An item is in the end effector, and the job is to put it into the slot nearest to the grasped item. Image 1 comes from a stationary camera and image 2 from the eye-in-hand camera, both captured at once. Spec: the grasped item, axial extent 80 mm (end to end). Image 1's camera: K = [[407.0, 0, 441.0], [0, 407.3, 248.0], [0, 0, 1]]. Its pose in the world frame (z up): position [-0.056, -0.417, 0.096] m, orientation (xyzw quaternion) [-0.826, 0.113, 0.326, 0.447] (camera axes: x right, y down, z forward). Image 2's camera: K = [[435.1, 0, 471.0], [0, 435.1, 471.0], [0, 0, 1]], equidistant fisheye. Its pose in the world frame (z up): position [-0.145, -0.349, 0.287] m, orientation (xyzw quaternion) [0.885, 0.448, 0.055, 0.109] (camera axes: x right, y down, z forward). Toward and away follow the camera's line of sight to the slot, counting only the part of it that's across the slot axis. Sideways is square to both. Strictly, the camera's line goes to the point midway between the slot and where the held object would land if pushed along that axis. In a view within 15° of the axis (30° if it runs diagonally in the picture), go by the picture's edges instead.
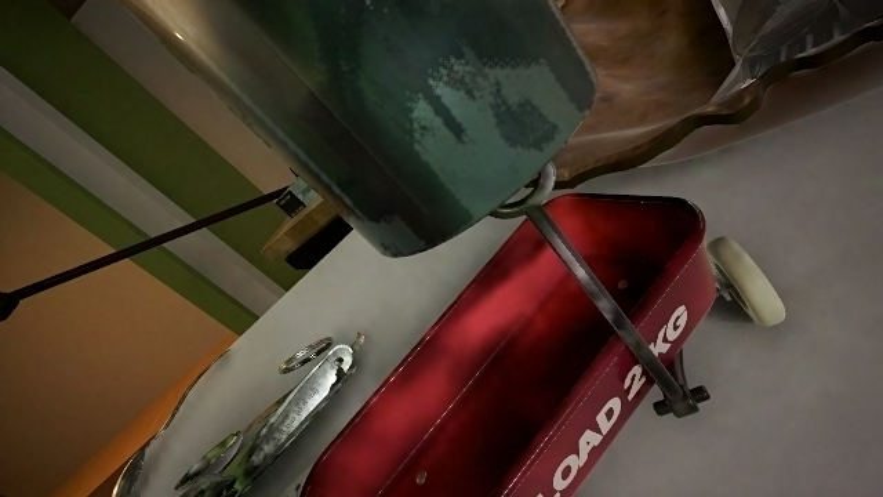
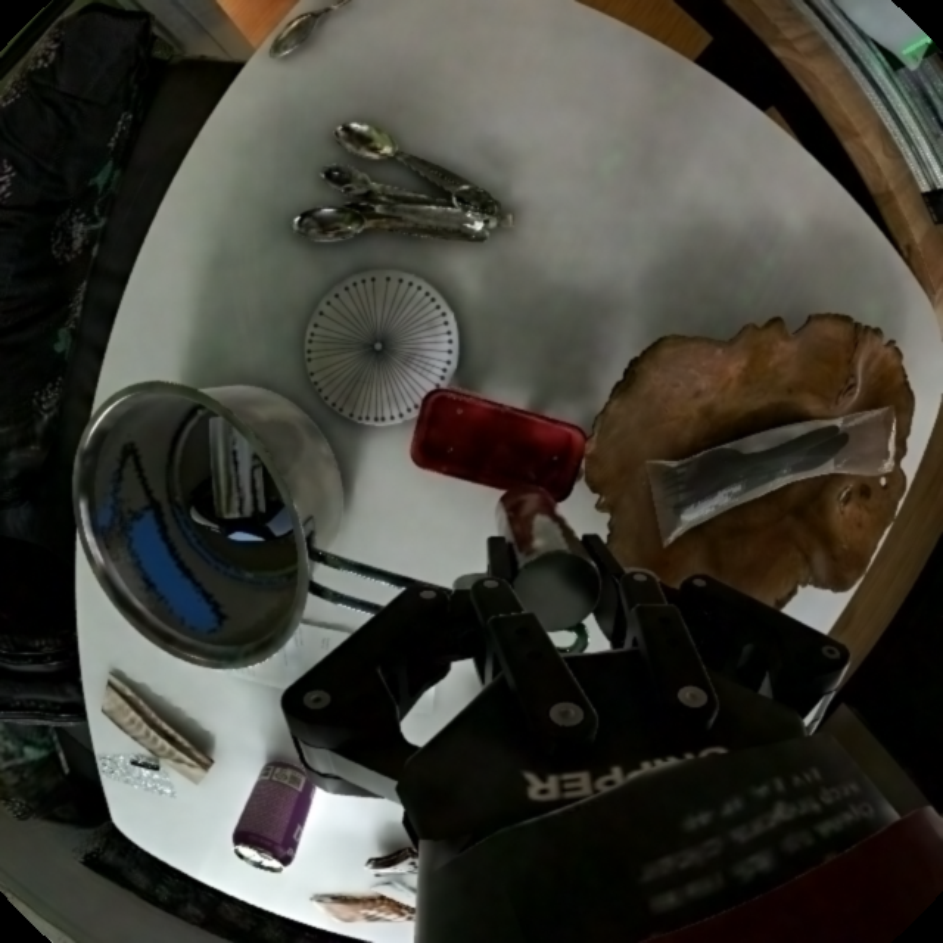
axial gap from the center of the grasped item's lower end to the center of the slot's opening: 37 mm
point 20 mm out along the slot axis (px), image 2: (502, 454)
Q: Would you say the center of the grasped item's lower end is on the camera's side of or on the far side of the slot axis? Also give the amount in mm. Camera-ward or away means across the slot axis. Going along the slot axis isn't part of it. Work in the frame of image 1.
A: camera's side, 20 mm
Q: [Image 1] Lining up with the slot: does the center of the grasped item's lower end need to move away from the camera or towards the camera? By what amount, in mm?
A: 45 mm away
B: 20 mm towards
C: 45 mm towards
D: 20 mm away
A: D
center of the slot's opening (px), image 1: (473, 365)
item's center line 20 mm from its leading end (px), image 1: (359, 17)
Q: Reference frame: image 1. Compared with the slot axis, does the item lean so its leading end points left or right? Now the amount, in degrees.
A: 0 degrees
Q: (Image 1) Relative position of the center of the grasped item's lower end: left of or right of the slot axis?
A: right
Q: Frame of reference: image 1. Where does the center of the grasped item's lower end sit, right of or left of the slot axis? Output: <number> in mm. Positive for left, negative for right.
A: -22
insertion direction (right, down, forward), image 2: [0.00, -0.24, 0.97]
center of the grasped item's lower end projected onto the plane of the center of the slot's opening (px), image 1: (617, 336)
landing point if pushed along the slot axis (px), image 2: (518, 493)
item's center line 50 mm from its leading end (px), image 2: (542, 556)
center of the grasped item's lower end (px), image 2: (526, 514)
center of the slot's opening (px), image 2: (499, 447)
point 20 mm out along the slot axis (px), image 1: (407, 305)
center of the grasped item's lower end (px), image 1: (475, 162)
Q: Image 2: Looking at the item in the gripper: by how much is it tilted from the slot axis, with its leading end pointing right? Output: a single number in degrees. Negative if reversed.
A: -1
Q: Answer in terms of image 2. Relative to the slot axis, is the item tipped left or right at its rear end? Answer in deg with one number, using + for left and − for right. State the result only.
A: -1
